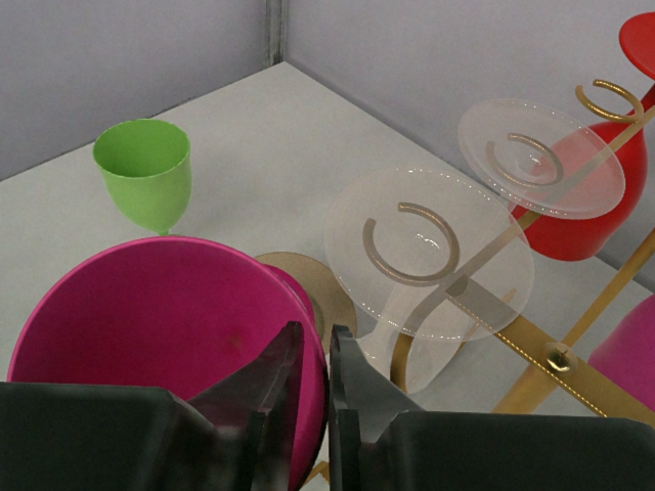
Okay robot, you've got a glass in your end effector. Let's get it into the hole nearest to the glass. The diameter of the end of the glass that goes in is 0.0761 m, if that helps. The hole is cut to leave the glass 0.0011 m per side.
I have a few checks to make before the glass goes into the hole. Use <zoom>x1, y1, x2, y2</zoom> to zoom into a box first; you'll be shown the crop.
<zoom>60, 150, 340, 430</zoom>
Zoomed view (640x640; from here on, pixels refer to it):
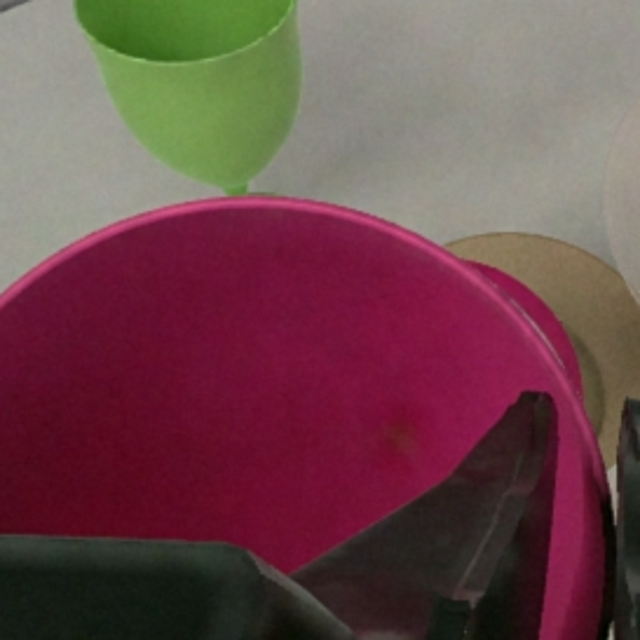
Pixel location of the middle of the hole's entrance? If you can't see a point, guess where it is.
[506, 404]
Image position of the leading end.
[438, 401]
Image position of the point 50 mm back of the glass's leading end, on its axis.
[408, 426]
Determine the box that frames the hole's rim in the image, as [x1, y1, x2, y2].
[408, 305, 605, 505]
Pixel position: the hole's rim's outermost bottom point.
[505, 505]
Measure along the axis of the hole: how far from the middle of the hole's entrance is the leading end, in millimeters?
Can't tell exactly when looking along the axis: about 134 to 180 mm. A side view would help.
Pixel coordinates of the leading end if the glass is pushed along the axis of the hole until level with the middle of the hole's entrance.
[493, 372]
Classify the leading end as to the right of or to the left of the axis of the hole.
Left
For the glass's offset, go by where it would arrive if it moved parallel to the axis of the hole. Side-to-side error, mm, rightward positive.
-5.5 mm
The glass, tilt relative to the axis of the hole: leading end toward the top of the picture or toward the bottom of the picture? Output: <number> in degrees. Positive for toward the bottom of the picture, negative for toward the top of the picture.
-2
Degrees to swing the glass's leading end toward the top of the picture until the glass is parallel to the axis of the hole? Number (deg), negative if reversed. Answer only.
-2
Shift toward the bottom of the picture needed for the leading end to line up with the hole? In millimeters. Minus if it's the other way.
12.6
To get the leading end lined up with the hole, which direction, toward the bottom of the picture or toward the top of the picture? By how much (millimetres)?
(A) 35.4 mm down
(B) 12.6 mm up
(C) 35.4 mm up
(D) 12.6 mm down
D
